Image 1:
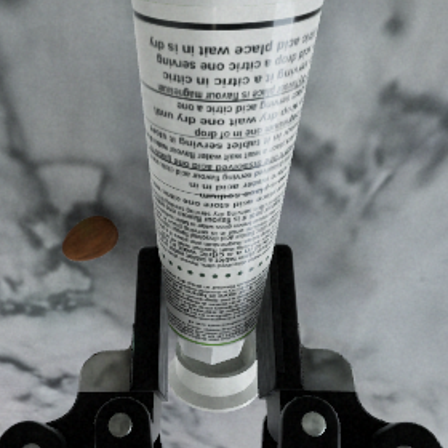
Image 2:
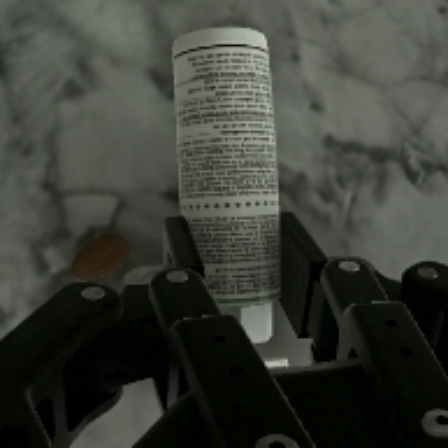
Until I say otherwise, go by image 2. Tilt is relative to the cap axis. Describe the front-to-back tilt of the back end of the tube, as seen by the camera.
Leaning toward the camera
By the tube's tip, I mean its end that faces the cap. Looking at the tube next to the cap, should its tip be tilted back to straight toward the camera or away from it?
Its tip should be tilted back toward the camera.
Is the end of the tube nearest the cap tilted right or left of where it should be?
left
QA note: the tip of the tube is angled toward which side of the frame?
Left
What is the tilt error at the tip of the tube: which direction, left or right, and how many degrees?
Left, 3°
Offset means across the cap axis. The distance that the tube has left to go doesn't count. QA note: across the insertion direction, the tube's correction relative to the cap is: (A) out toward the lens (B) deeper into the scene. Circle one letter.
B
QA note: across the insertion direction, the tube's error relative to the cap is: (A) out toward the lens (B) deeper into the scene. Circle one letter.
A
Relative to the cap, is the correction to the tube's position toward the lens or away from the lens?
Away from the lens
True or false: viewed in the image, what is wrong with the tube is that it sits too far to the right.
False
